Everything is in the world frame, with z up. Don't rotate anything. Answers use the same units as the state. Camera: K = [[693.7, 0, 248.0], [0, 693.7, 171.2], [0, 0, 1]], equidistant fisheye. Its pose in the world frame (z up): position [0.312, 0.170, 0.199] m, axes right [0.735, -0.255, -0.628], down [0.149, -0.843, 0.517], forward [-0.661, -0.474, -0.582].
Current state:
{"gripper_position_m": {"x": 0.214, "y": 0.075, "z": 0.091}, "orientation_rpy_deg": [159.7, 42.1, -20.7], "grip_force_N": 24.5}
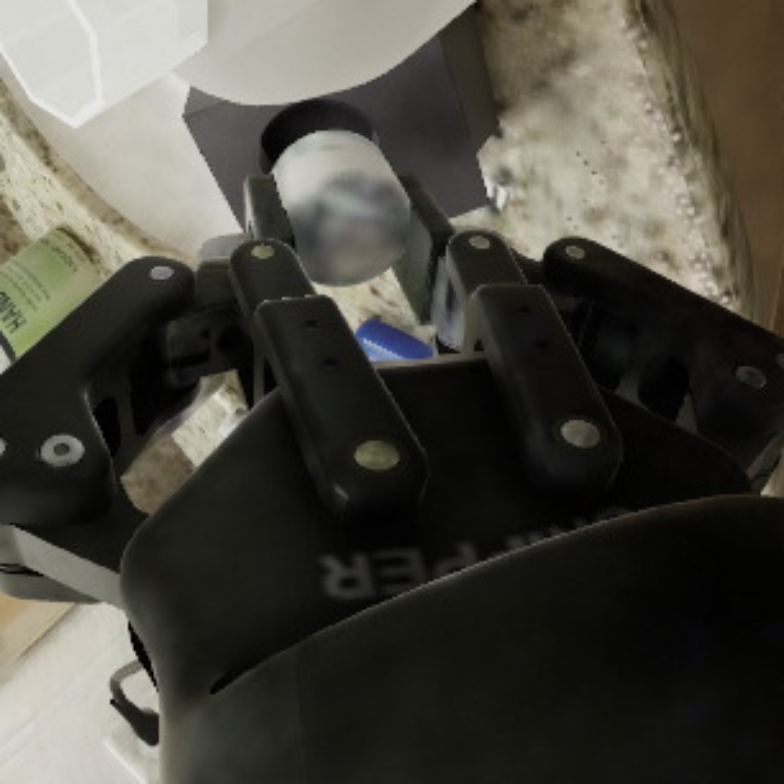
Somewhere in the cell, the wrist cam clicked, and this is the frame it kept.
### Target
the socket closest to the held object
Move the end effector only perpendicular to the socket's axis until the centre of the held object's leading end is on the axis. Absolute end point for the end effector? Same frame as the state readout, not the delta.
{"x": 0.212, "y": 0.073, "z": 0.092}
